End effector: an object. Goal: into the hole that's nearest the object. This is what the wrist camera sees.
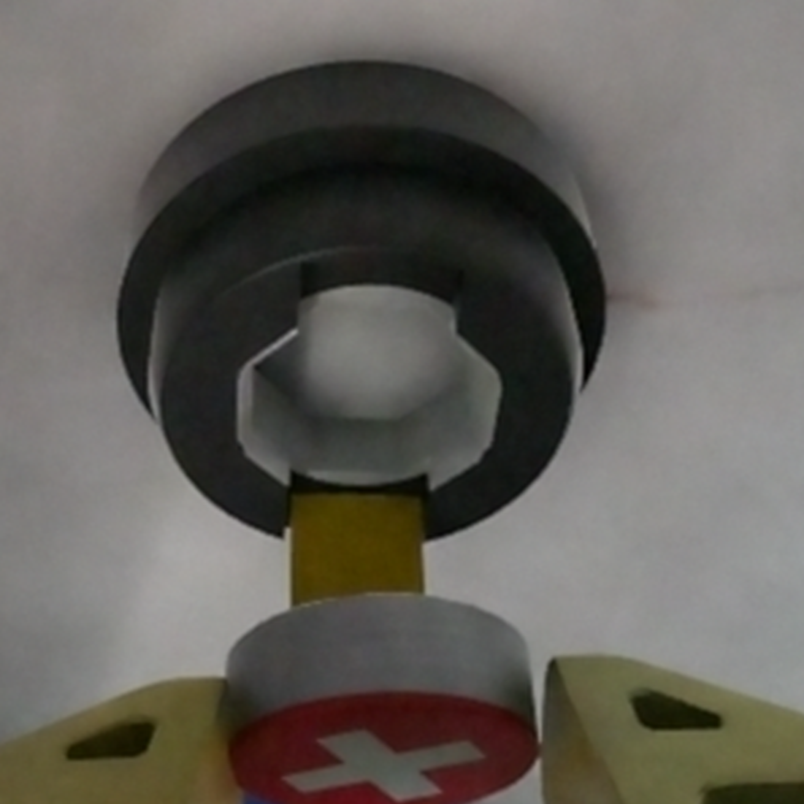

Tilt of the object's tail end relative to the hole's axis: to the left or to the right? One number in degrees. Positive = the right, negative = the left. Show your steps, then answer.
Leading end at (377, 659)
10 mm back along its center line: (383, 796)
If it were straight, that would be at (384, 780)
The difference has a component of 1.9 px to the left
At about 14.73 px/mm, that's 1.9 / 14.73 = 0.1 mm
Its tail end leans asin(0.1 / 10) = 1° that way, so its leading end points to the right
Final answer: -1

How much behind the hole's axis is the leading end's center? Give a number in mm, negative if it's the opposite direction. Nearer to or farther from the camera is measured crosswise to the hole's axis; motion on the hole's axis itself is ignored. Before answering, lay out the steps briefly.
Leading end at (377, 659), hole at (368, 400)
Gap along the axis ≈ 38.6 mm
Pushed straight in, it lands at (357, 324)
Its miss has a component of 76.6 px toward the viewer
Scale that way ≈ 7.85 px/mm
Offset = 76.6 / 7.85 = 9.8 mm
Final answer: -9.8

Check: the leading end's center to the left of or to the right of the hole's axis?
left

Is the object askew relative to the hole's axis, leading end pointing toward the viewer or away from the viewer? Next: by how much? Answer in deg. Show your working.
If it were straight, the object would be seen about 53° from end-on
It's seen about 66° from end-on
Its tail end leans 66 - 53 = 13° away from the viewer, so its leading end points toward the viewer
Final answer: 13° toward

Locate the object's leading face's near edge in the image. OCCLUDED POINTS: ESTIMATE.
(372, 591)

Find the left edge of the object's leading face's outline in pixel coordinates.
(226, 666)

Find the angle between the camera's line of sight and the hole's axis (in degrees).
42

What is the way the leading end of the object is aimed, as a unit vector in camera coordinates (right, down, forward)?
[-0.04, -0.80, 0.59]

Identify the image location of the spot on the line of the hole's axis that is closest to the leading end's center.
(391, 736)
